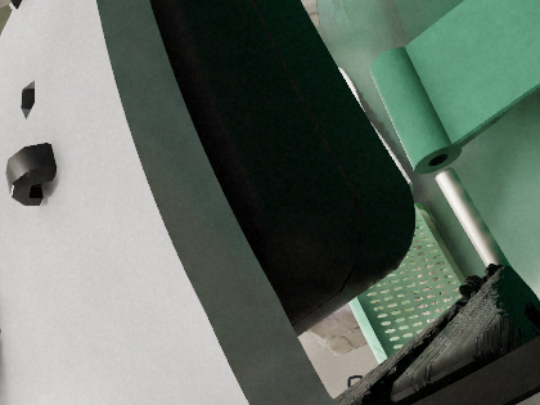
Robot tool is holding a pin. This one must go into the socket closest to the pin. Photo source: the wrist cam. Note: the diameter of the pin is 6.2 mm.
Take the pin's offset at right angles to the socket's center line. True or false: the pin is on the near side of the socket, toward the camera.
True

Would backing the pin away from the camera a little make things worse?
No

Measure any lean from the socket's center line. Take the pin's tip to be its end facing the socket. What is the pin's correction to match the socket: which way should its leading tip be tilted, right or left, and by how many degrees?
Right, 3.6 degrees

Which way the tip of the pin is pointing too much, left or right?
It points too much to the left.

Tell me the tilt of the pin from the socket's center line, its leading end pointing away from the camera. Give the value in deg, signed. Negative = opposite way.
-10.7

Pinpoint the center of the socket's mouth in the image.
[438, 160]

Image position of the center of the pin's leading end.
[443, 171]

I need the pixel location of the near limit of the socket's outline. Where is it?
[436, 156]

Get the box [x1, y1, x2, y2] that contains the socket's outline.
[428, 154, 448, 166]

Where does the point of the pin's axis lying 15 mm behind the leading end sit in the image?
[469, 216]

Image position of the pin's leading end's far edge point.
[443, 173]

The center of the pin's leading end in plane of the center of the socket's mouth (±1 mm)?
No

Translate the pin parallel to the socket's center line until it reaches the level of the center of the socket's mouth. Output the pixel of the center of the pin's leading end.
[434, 153]
